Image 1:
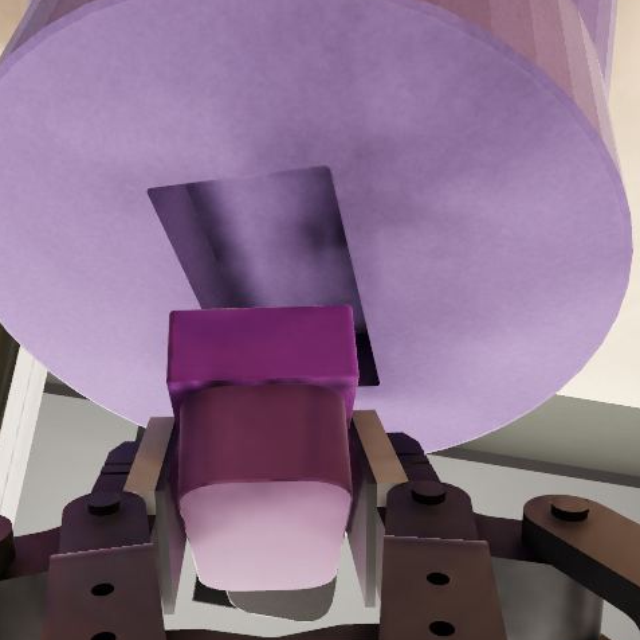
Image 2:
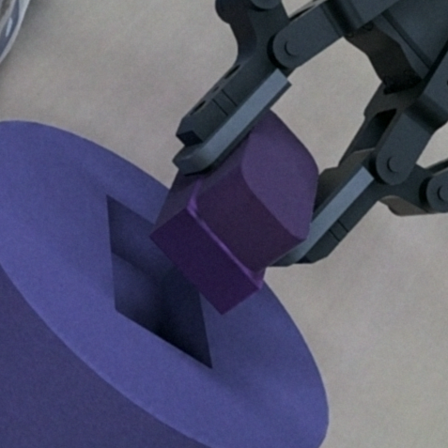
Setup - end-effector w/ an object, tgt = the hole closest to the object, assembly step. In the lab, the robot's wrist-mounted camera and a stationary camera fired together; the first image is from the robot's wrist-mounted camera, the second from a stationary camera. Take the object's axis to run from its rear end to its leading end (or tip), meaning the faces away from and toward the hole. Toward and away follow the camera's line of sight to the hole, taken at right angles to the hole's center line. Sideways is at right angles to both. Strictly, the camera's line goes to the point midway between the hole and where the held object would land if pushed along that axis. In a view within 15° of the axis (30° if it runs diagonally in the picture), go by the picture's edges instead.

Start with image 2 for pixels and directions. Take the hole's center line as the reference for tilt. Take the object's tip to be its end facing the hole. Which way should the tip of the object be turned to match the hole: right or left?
Right
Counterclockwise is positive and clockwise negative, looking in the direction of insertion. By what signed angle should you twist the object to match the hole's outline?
+14°
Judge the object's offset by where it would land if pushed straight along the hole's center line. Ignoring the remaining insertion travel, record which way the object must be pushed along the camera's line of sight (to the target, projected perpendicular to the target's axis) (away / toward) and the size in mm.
Away, 4 mm
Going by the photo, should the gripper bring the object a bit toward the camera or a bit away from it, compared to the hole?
A bit away from the camera, 4 mm.
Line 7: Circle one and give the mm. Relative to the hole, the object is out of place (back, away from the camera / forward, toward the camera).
Forward, toward the camera, 4 mm
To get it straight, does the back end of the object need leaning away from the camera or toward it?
Away from the camera
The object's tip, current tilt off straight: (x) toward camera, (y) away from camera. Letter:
y
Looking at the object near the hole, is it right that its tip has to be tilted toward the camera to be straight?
Yes
